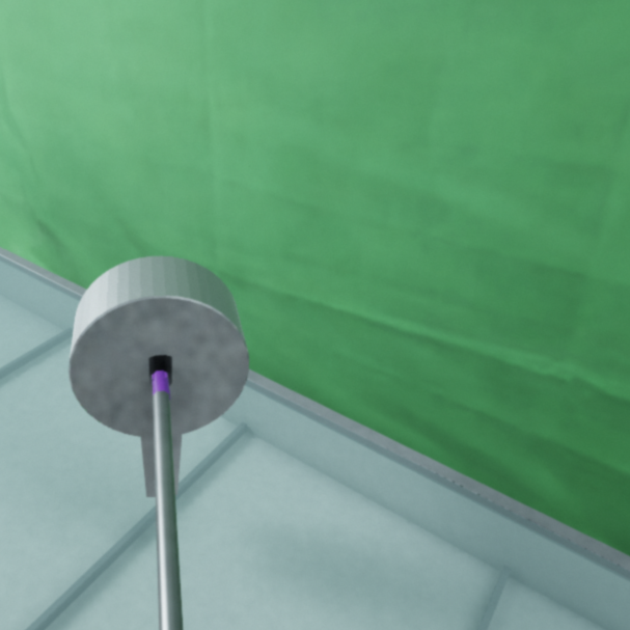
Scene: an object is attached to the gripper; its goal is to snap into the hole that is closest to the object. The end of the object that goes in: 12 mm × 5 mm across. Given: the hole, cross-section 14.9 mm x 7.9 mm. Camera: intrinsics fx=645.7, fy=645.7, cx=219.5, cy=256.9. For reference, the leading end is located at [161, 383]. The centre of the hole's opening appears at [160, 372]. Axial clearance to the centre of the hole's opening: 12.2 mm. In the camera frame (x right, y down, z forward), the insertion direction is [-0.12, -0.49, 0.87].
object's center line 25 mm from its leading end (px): [163, 439]
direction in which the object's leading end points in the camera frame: [-0.11, -0.49, 0.86]
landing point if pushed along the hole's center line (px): [159, 360]
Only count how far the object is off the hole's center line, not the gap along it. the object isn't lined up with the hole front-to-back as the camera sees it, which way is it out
forward, toward the camera
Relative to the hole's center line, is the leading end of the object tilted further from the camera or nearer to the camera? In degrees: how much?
0°
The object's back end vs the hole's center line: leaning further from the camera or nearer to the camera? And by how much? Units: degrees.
0°
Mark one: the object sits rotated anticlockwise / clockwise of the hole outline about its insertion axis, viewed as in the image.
anticlockwise
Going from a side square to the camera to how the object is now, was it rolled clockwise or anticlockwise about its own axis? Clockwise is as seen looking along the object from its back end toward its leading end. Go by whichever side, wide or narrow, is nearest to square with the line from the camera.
anticlockwise
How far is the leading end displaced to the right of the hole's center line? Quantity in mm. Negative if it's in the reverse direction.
0.0
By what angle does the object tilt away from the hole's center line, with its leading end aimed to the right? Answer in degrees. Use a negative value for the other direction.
1
